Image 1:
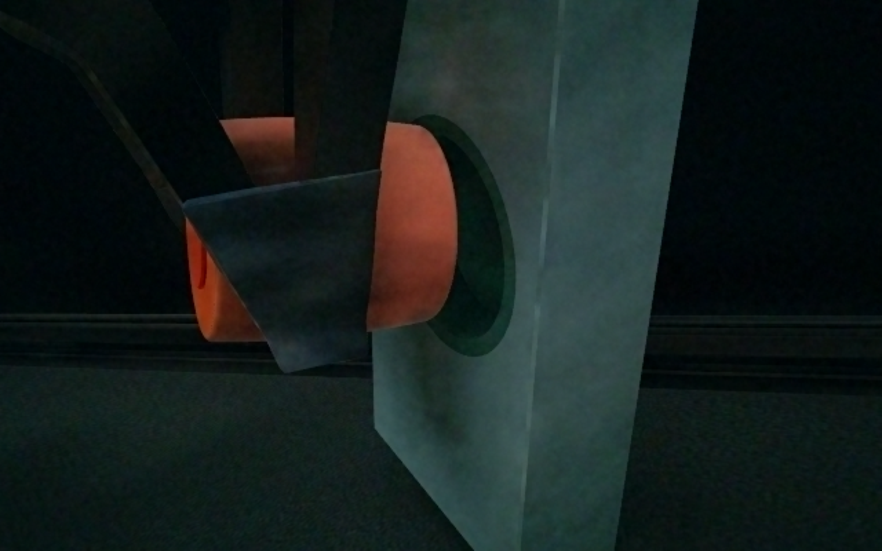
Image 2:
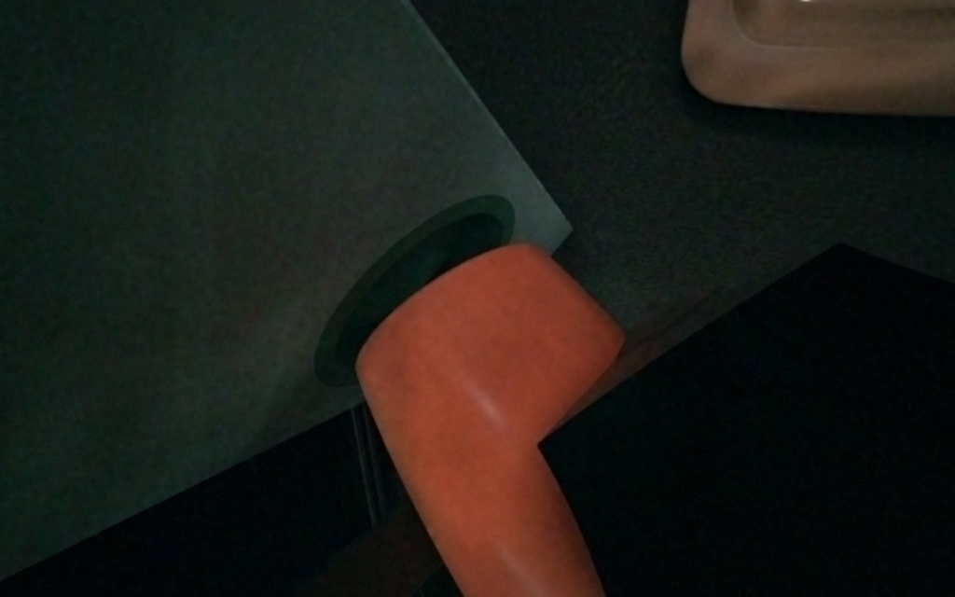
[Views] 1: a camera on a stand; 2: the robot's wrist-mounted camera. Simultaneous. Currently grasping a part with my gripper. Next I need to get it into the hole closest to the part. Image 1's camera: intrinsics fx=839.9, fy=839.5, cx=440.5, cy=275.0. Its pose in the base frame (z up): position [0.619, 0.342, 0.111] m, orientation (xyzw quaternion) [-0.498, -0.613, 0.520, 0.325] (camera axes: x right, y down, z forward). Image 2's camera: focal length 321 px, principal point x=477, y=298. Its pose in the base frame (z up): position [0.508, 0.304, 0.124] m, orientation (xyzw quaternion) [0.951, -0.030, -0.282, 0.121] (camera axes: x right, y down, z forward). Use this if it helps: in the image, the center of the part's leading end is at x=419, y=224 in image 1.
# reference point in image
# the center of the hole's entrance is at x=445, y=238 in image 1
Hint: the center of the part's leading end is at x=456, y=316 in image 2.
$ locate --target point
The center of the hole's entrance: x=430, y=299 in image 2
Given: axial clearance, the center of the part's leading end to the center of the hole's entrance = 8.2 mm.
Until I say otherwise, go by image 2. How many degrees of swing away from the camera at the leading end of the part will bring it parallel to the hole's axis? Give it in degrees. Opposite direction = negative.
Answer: -3
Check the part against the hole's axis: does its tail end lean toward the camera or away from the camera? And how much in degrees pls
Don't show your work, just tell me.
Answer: 3 degrees toward
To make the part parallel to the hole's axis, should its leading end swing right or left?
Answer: left
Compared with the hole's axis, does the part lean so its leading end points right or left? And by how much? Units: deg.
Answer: 10 degrees right
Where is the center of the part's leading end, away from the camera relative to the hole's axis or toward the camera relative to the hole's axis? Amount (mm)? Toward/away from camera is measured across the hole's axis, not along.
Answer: 7.6 mm toward
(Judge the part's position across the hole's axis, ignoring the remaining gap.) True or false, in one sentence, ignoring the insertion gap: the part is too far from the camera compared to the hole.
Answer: False, it is not too far from the camera.
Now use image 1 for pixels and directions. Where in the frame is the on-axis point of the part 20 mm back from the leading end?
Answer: x=313, y=228
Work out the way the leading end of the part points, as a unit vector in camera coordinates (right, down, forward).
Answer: [0.92, -0.06, 0.39]
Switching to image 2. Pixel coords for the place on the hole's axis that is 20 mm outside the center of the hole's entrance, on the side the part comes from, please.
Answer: x=502, y=372
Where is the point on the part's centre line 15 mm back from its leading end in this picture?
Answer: x=507, y=392
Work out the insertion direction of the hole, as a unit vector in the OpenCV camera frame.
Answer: [-0.70, -0.67, 0.25]
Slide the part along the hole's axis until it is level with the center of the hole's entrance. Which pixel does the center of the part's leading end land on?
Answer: x=425, y=284
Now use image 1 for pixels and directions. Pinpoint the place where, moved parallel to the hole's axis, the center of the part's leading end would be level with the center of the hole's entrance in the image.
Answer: x=456, y=215
